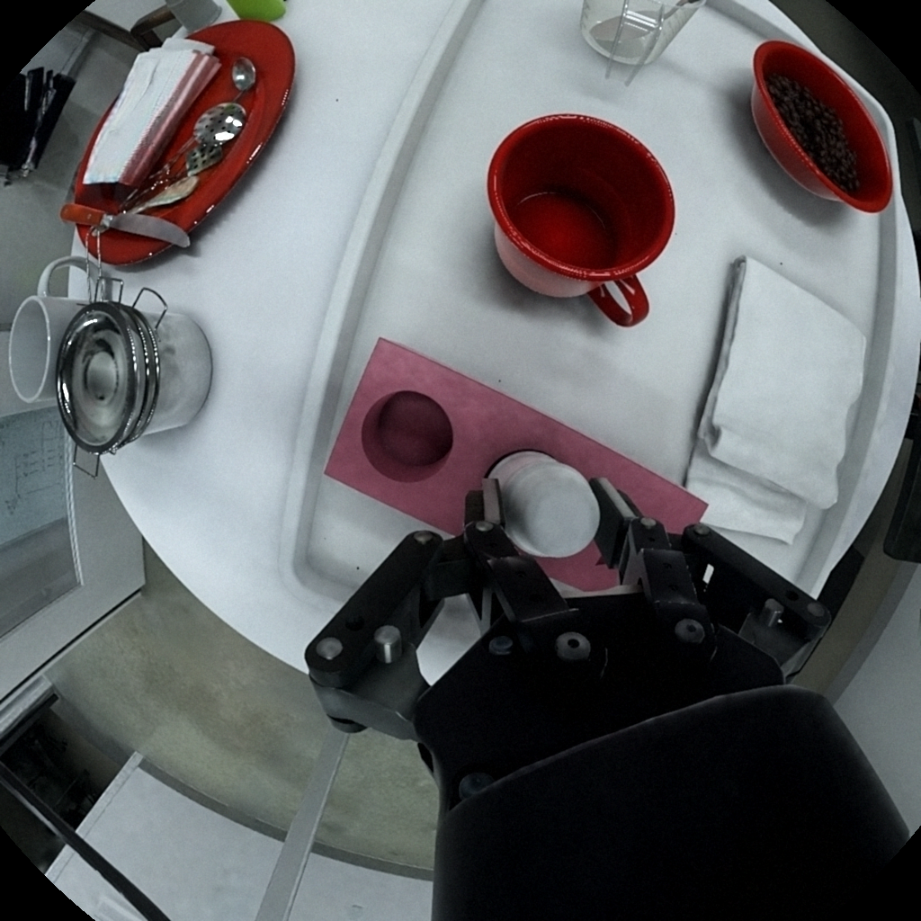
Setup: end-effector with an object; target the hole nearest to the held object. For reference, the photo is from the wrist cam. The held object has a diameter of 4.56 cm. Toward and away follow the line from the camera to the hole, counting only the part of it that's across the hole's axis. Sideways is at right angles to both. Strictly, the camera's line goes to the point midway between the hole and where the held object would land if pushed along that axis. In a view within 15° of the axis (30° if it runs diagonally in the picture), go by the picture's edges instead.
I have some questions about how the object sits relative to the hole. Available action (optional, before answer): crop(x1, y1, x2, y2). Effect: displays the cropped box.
crop(420, 400, 680, 660)
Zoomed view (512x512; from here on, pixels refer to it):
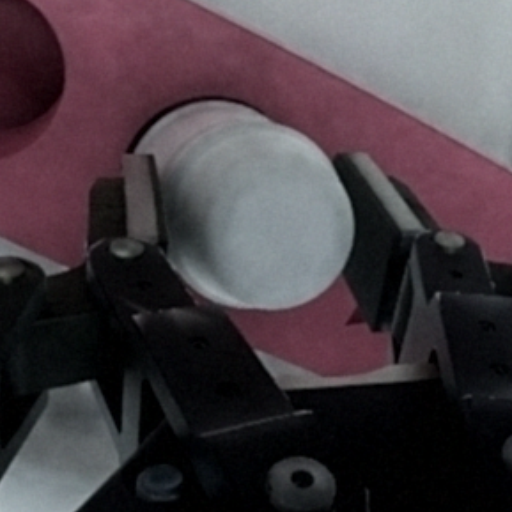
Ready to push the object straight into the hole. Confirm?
No. Swing the object's tail end 6° left and 10° to the far side, pivoting on its leading end. Then push it straight in.
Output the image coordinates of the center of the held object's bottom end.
(213, 189)
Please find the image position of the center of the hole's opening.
(209, 184)
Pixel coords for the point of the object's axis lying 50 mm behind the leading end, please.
(253, 216)
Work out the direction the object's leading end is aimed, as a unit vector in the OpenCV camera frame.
[0.00, -0.02, 1.00]
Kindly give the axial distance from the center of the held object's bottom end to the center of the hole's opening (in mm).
6.2 mm
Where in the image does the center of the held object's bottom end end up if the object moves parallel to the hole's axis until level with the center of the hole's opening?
(210, 182)
